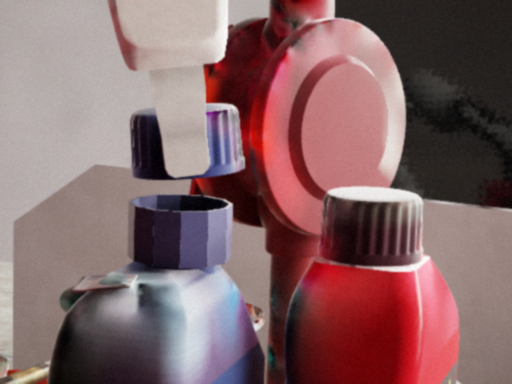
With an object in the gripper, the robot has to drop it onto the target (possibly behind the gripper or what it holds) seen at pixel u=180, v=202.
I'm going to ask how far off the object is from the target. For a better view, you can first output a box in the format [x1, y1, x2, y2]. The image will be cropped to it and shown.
[40, 80, 260, 300]
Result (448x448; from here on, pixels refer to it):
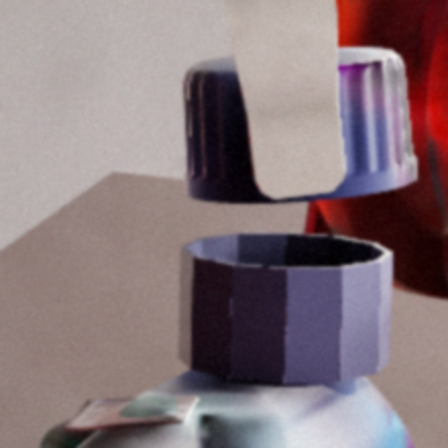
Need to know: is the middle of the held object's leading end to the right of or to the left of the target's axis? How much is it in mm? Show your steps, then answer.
Leading end at (302, 184), target at (287, 249)
Gap along the axis ≈ 10.2 mm
Pushed straight on, it lands at (300, 232)
Its miss has a component of 13.2 px right
Scale that way ≈ 4.87 px/mm
Offset = 13.2 / 4.87 = 2.7 mm
=> 2.7 mm right
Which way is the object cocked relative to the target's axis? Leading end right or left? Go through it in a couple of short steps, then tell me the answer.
Leading end at (302, 184)
10 mm back along its center line: (298, 137)
If it were straight, that would be at (303, 137)
The difference has a component of 4.8 px left
At about 4.8 px/mm, that's 4.8 / 4.8 = 1.0 mm
Its back end leans asin(1.0 / 10) = 6° that way, so its leading end points right
=> Right
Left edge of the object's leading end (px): (186, 192)
